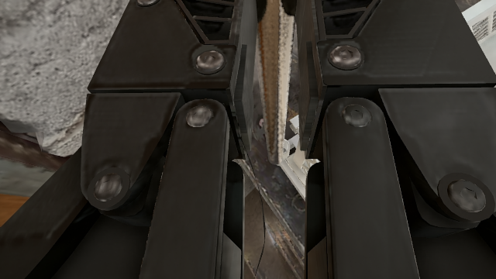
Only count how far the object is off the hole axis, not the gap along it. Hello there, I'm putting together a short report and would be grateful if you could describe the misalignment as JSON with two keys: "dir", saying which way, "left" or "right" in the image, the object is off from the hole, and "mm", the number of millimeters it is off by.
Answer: {"dir": "left", "mm": 6.4}

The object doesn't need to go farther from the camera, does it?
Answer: Yes, it does.

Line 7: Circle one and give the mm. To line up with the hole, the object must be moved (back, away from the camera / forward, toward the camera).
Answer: Back, away from the camera, 17.4 mm
